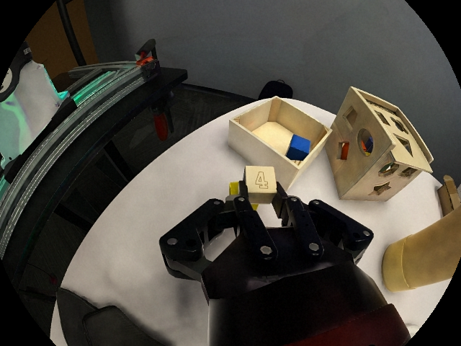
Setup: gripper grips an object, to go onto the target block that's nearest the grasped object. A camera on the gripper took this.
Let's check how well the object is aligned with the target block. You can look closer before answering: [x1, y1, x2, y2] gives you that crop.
[210, 160, 310, 260]
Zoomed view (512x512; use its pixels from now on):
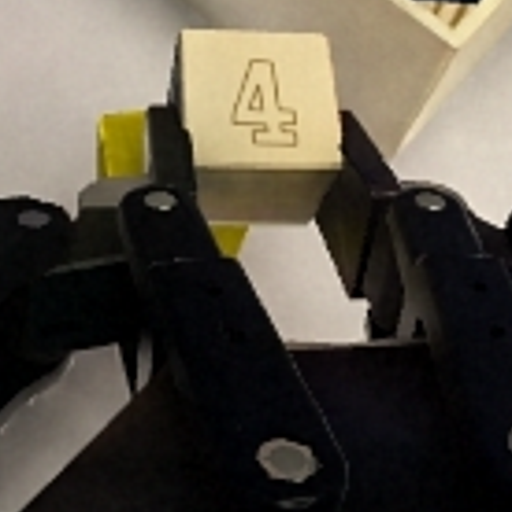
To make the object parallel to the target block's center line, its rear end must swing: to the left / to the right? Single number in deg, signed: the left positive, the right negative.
1
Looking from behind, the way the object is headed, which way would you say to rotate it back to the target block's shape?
Counterclockwise.
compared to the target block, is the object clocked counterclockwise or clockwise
clockwise
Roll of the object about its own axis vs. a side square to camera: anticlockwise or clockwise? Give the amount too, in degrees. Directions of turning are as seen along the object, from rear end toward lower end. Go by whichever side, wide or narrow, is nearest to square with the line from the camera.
anticlockwise, 21°
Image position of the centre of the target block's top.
[175, 164]
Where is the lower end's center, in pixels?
[236, 163]
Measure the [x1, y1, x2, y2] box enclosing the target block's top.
[97, 98, 258, 236]
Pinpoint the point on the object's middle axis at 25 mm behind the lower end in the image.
[257, 104]
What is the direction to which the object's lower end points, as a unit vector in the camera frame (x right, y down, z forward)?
[-0.03, 0.54, 0.84]
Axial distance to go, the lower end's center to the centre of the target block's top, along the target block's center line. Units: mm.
6 mm
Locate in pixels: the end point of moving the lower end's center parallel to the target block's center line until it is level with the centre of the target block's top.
[232, 175]
